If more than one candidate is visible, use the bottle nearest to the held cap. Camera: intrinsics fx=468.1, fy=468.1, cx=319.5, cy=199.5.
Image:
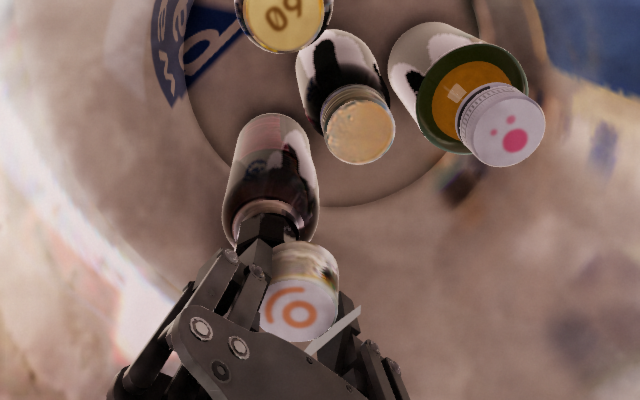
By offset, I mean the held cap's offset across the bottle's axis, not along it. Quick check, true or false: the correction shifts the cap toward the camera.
False
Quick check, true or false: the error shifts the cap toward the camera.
True
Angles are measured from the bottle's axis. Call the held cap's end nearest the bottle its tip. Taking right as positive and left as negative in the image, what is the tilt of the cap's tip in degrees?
4°
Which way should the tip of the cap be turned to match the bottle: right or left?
Left
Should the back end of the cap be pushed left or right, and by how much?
Right, 4°
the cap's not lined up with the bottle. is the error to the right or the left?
to the right
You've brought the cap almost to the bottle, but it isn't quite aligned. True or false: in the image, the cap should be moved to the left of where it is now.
True
